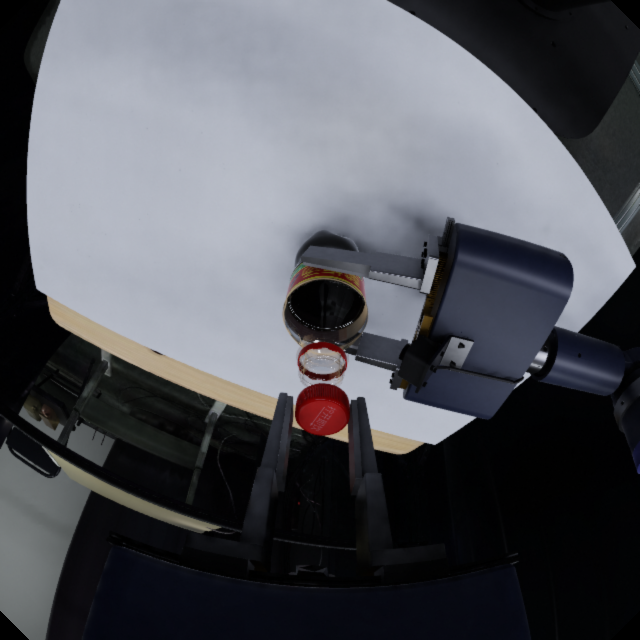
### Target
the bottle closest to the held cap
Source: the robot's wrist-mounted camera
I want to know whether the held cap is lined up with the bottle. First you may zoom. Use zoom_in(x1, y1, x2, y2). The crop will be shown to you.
zoom_in(270, 330, 370, 430)
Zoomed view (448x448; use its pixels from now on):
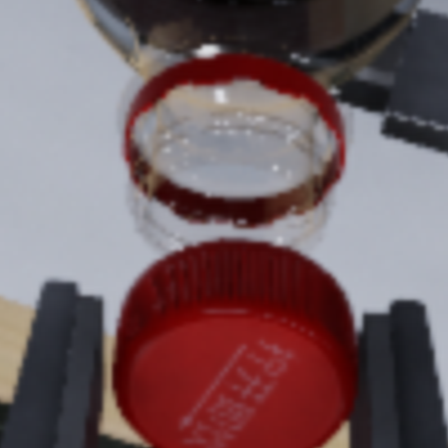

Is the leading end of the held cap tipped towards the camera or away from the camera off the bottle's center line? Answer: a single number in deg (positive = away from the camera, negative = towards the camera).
15

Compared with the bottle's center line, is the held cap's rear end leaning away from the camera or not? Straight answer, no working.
no

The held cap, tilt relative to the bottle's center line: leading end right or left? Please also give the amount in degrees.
1 deg left

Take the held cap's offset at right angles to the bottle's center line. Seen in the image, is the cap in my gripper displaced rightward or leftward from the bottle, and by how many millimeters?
Rightward, 2 mm

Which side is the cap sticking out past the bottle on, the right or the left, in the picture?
right

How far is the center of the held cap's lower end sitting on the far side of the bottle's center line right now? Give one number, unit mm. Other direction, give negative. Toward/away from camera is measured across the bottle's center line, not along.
6

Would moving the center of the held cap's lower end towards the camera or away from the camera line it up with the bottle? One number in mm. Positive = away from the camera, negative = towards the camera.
-6

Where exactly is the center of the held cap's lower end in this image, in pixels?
(236, 329)

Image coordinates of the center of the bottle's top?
(229, 221)

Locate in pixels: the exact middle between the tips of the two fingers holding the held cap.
(230, 349)

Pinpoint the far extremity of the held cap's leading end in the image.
(231, 413)

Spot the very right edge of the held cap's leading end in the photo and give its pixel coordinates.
(354, 334)

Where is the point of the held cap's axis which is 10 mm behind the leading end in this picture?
(234, 383)

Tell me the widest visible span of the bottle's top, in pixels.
194

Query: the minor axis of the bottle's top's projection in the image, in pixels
122

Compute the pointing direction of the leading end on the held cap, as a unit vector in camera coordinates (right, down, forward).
[0.03, -0.42, 0.91]

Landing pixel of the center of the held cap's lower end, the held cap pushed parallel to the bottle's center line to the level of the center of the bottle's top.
(241, 248)
